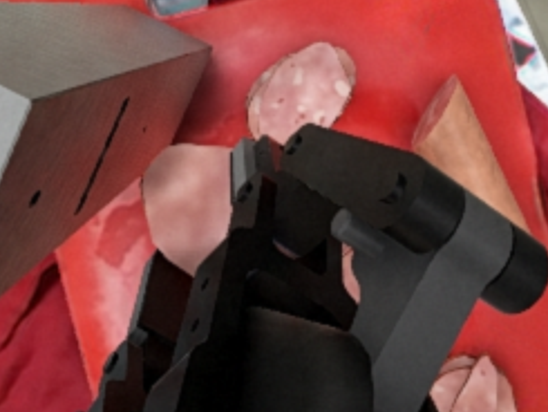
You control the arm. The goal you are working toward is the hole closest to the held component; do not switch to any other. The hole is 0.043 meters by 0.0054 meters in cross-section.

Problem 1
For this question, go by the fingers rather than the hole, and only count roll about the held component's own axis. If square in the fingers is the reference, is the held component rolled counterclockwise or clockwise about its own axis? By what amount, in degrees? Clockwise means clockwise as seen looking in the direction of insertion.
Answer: 18 deg clockwise
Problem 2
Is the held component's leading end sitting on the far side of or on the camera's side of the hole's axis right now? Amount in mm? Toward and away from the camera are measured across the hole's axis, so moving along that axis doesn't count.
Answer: Can't tell exactly from this view: somewhere between 4.0 mm to the camera's side and 9.0 mm to the far side. A closer look or another angle would help.
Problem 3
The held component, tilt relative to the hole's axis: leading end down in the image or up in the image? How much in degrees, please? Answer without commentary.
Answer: 10 deg up
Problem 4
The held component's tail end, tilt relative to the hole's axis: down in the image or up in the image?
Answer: Down
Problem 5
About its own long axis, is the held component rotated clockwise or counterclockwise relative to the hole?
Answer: Clockwise
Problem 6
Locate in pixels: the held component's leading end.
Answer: [150, 162]
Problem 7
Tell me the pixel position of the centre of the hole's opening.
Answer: [102, 156]
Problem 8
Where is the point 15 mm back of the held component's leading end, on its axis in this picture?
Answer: [187, 190]
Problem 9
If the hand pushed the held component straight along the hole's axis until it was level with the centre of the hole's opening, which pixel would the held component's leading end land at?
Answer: [110, 142]
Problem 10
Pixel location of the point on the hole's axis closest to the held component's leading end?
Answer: [142, 176]
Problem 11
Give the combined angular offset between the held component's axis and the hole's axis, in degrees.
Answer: 10
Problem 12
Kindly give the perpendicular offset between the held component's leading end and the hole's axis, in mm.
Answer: 5.1
